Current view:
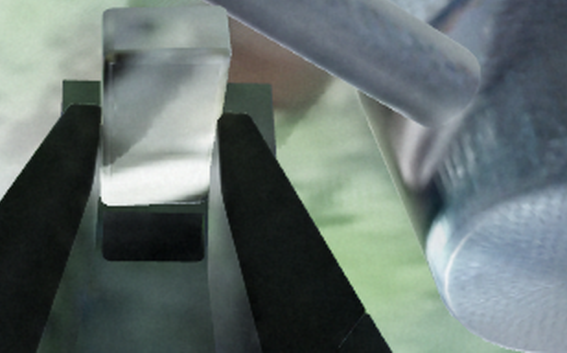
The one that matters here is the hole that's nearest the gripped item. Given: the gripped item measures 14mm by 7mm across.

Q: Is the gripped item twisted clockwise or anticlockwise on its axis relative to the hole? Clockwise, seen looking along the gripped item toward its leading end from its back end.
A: anticlockwise
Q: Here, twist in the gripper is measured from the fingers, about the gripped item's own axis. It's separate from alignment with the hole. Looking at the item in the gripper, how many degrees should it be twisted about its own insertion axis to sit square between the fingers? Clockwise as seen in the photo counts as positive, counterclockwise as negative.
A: 6°
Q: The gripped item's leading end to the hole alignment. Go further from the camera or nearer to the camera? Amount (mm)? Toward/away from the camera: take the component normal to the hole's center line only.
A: further, 6.1 mm
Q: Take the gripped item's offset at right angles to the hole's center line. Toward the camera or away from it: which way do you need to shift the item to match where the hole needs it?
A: Away
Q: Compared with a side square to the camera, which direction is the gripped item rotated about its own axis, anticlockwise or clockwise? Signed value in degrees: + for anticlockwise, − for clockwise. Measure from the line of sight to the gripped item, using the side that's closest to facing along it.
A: +7
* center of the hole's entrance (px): [153, 236]
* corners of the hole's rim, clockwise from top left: [103, 211], [203, 213], [205, 262], [101, 261]
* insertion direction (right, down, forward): [-0.05, 0.64, 0.76]
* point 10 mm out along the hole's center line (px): [155, 202]
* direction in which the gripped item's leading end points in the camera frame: [-0.06, 0.63, 0.77]
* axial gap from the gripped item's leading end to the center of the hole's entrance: 25.3 mm
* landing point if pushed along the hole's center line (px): [148, 273]
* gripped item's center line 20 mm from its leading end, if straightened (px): [160, 96]
